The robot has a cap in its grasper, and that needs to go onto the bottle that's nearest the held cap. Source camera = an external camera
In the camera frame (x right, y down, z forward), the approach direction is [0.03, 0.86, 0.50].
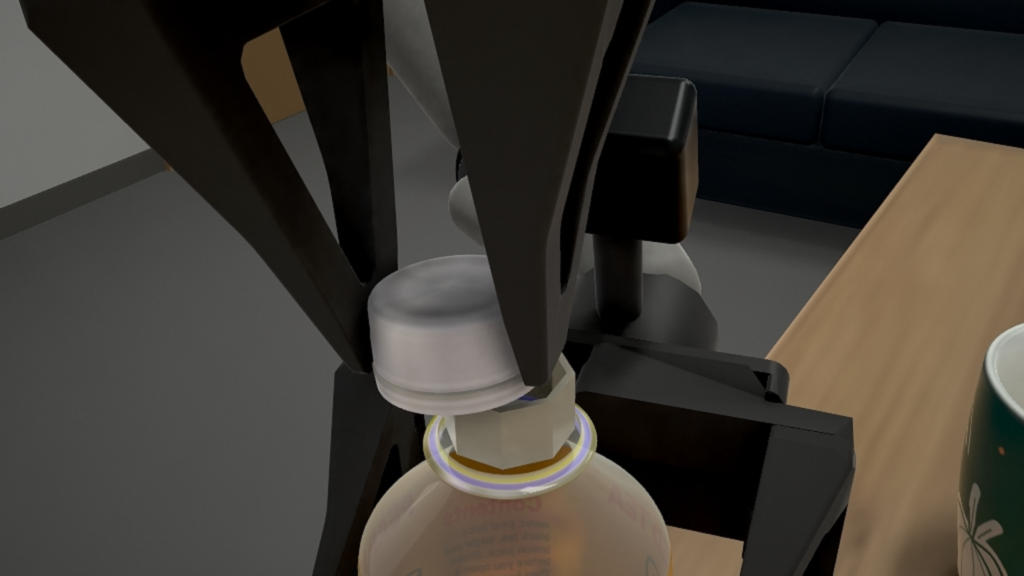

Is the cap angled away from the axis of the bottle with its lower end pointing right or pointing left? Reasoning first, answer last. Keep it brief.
Lower end at (461, 368)
10 mm back along its center line: (455, 317)
If it were straight, that would be at (458, 320)
The difference has a component of 3.3 px left
At about 5.91 px/mm, that's 3.3 / 5.91 = 0.6 mm
Its tail end leans asin(0.6 / 10) = 3° that way, so its lower end points right
Final answer: right

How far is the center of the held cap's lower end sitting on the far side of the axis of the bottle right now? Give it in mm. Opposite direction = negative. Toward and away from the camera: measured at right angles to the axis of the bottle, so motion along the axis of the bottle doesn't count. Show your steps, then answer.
Lower end at (461, 368), bottle at (507, 371)
Gap along the axis ≈ 2.7 mm
Pushed straight on, it lands at (462, 381)
Its miss has a component of 8.0 px to the near side
Scale that way ≈ 3.29 px/mm
Offset = 8.0 / 3.29 = 2.4 mm
Final answer: -2.4

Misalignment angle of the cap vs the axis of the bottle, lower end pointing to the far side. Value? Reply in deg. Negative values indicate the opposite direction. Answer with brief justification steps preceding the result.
If it were straight, the cap would be seen about 55° from end-on
It's seen about 61° from end-on
Its tail end leans 61 - 55 = 6° to the far side, so its lower end points to the near side
Final answer: -6
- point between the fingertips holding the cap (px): (458, 362)
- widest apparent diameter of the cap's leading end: 172 px
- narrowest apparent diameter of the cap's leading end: 84 px
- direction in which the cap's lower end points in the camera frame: [0.09, 0.90, 0.42]
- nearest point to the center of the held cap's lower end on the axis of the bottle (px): (506, 358)
